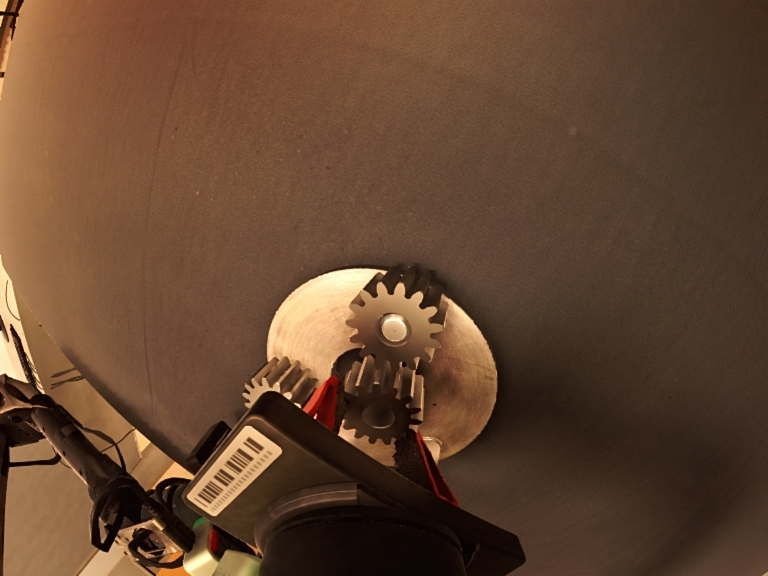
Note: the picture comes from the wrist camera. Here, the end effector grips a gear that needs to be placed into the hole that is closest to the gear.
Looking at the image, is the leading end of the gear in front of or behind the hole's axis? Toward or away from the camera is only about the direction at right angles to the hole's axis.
In front
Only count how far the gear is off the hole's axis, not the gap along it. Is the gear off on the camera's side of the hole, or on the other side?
the camera's side
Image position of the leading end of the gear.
(384, 384)
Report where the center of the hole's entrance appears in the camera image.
(372, 386)
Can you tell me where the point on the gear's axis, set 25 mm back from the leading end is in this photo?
(378, 416)
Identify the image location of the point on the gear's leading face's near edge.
(398, 354)
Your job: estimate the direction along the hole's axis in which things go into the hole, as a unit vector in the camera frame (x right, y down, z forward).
[0.25, -0.33, 0.91]
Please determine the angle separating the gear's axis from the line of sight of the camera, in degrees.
40°
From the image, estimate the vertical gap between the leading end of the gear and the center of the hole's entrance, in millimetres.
4.9 mm
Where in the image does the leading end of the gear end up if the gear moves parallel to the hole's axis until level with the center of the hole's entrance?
(387, 379)
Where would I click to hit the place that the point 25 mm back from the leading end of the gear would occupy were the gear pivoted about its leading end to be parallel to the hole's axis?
(372, 414)
